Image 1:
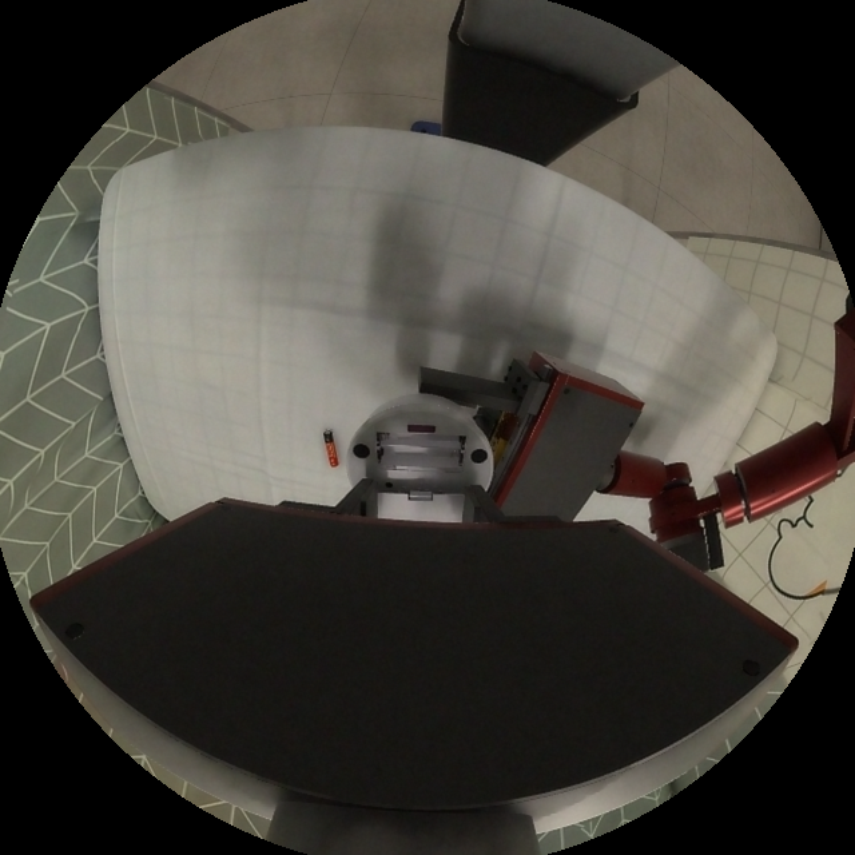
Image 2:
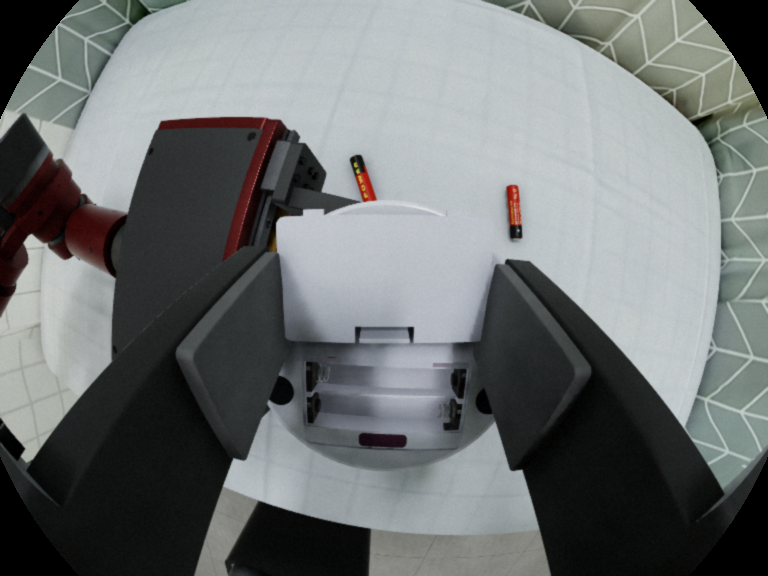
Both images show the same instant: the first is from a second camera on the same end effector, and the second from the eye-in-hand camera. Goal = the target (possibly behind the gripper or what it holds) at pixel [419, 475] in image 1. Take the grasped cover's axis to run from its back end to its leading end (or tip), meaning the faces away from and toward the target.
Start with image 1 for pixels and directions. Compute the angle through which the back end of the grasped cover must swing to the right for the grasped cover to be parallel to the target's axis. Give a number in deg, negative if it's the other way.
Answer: +1
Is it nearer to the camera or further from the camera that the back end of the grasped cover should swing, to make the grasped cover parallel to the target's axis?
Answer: further
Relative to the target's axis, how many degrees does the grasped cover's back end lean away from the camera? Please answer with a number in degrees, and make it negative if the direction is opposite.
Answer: -12
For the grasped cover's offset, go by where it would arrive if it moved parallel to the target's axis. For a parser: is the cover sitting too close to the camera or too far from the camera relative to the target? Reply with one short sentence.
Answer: It is too far from the camera.
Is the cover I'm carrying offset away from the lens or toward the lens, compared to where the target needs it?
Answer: It's offset away from the lens.
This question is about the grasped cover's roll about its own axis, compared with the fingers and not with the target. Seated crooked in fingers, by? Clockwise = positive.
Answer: -3°
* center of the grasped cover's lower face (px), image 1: [420, 492]
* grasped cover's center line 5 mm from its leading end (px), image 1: [420, 497]
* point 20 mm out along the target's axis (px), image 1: [417, 499]
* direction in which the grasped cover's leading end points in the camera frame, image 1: [0.02, -0.31, 0.95]
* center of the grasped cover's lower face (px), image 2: [384, 321]
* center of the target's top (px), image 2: [388, 351]
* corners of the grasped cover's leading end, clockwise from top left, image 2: [361, 316], [407, 316], [407, 325], [361, 325]
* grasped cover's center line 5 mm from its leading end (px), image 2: [384, 328]
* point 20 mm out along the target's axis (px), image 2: [389, 374]
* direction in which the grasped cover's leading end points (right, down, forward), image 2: [-0.01, -0.25, 0.97]
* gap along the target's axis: 4.8 mm
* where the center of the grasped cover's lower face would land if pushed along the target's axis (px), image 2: [384, 318]
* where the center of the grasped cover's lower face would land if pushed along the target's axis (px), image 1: [421, 487]
